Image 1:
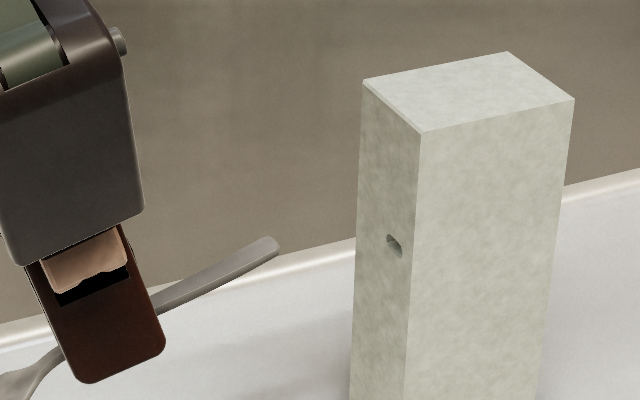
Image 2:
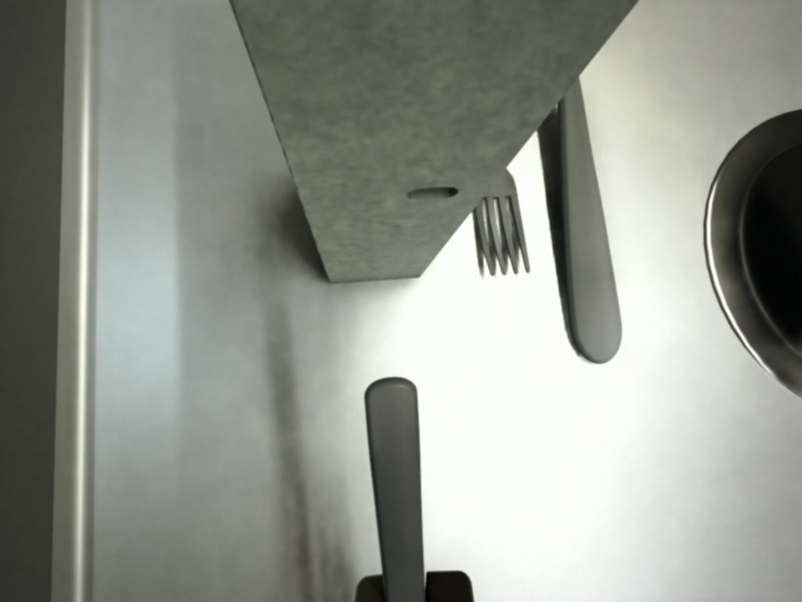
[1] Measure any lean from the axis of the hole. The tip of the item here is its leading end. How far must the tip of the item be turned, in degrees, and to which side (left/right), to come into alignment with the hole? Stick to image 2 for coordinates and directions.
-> 3 degrees, left

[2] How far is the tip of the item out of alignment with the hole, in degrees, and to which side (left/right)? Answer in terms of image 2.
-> 3 degrees, right

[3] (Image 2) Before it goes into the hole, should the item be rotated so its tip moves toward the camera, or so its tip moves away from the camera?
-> It should be rotated so its tip moves away from the camera.

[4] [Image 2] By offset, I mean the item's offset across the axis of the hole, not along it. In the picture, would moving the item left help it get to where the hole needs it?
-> No

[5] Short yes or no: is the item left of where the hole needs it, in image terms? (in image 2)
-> Yes

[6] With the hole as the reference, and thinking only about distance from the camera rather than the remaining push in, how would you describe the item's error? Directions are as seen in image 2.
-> Closer to the camera than the target
